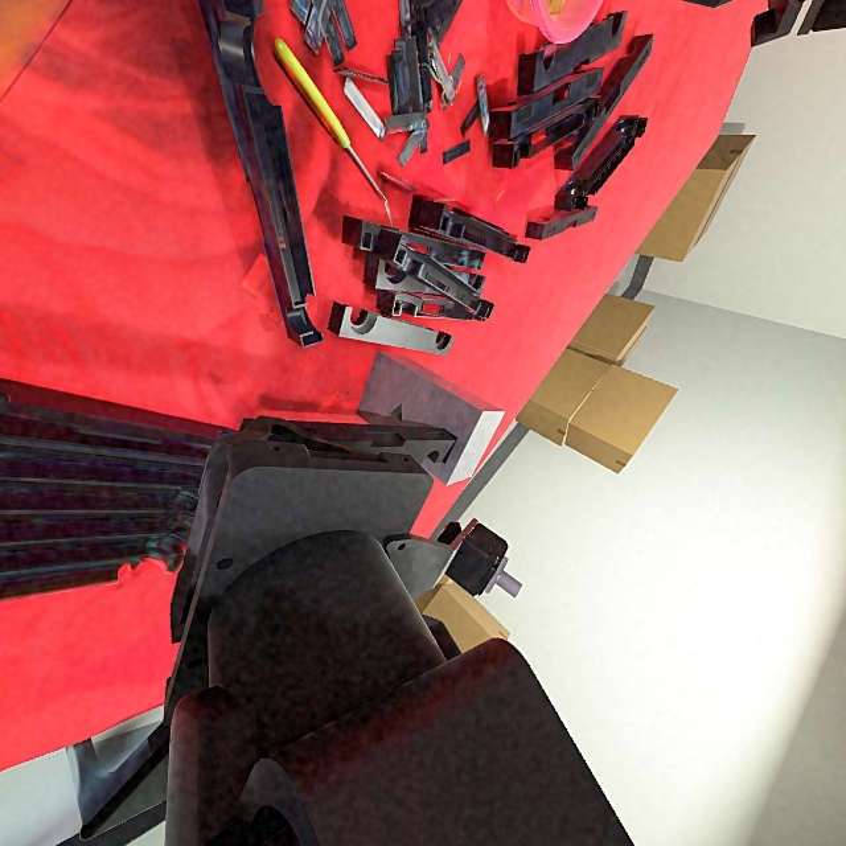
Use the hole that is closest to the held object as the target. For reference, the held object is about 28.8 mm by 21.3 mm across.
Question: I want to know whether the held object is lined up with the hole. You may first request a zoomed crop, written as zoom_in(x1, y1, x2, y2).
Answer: zoom_in(370, 380, 510, 520)
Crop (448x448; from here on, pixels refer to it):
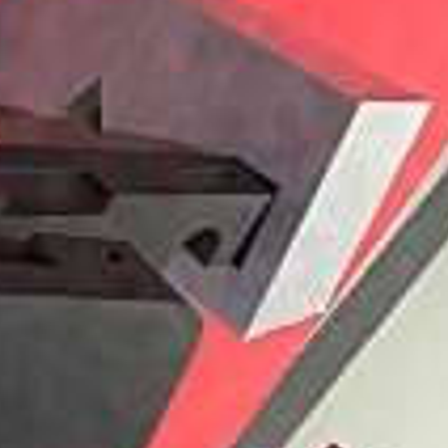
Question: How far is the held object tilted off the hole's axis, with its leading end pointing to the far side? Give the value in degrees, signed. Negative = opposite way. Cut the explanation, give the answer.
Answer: 0.8
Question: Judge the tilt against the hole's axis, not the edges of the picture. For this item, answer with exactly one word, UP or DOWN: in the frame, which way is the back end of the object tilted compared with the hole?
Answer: UP
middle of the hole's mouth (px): (231, 209)
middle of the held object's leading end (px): (227, 209)
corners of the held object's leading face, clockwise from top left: (227, 154), (272, 194), (227, 265), (184, 224)
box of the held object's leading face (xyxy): [184, 154, 272, 265]
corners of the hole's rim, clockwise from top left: (222, 147), (280, 186), (239, 270), (185, 230)
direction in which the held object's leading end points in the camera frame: [0.59, 0.04, 0.80]
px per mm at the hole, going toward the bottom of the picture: 3.0
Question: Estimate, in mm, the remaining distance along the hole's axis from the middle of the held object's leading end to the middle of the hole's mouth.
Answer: Hard to tell at this size: about 0 to 22 mm. A closer look would settle it.
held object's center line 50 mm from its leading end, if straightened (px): (130, 225)
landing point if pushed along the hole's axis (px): (236, 208)
